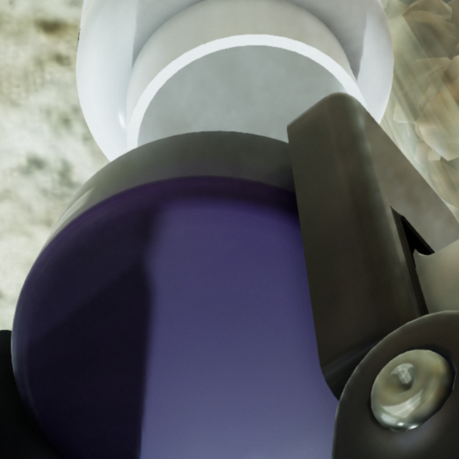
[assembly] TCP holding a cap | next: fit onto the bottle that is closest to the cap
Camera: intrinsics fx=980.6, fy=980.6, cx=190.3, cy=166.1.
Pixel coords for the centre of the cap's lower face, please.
(222, 300)
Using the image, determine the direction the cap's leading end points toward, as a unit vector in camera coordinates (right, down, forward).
[0.10, -0.37, 0.92]
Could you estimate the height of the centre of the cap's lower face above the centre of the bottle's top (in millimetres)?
33
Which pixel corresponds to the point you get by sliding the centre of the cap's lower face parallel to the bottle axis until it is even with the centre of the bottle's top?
(206, 152)
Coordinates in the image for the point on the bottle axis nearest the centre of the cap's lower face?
(277, 295)
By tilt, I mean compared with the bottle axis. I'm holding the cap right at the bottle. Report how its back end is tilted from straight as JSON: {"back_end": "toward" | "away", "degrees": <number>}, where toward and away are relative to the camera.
{"back_end": "toward", "degrees": 9}
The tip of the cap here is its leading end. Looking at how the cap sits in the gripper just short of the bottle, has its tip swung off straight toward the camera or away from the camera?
Its tip has swung 9° away from the camera.
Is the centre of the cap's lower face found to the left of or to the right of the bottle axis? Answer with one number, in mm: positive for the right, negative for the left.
-6
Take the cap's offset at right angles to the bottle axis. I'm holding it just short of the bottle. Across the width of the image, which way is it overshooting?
To the left.
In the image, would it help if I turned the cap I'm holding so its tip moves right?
No
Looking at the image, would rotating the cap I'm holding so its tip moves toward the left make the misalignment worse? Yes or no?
No
